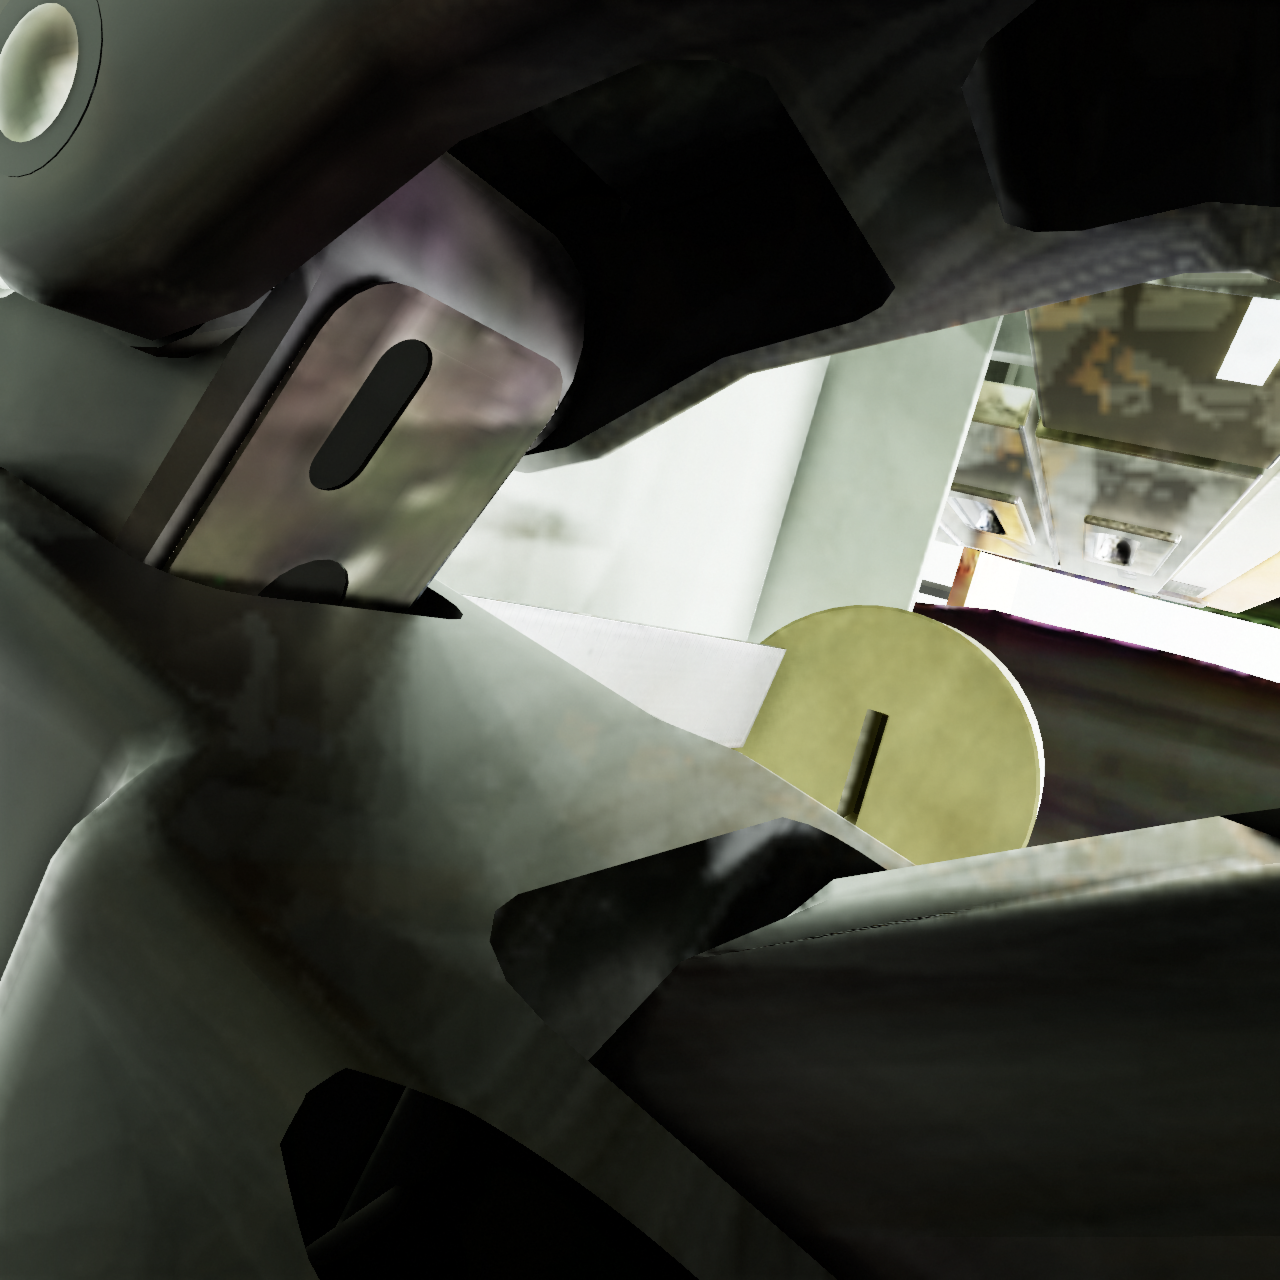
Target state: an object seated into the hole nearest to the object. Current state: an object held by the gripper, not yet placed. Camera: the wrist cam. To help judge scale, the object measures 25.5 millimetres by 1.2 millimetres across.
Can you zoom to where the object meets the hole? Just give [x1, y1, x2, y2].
[510, 560, 960, 1010]
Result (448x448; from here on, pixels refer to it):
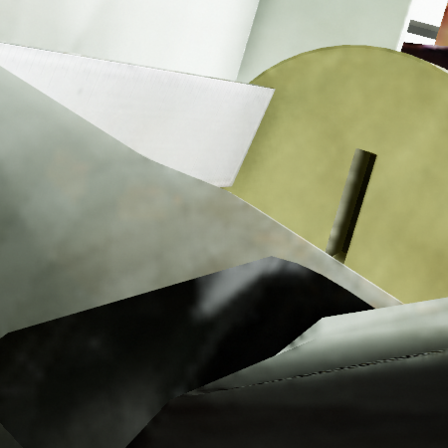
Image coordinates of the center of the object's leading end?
[251, 137]
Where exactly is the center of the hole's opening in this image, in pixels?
[348, 209]
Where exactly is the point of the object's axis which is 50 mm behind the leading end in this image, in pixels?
[149, 132]
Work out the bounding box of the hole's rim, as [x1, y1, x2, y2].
[321, 147, 377, 271]
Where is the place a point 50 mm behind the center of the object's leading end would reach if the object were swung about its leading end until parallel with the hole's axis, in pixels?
[173, 143]
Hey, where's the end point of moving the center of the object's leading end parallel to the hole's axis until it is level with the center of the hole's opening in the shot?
[268, 136]
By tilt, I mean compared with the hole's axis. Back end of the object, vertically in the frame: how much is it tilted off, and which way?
2°, up
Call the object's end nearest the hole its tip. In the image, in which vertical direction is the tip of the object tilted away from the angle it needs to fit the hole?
Down
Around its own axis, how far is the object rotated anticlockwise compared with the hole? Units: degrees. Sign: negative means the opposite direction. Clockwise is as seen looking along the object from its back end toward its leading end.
-8
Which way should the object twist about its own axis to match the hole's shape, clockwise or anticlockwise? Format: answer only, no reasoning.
anticlockwise
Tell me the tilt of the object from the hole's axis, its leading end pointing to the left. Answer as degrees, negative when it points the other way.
-6
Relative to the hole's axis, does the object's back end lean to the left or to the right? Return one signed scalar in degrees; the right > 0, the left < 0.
-6
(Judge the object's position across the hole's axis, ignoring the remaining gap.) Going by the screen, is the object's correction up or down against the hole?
The correction is down on the screen.
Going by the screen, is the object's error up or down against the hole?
The error is up on the screen.
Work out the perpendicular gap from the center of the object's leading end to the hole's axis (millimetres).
26.4 mm
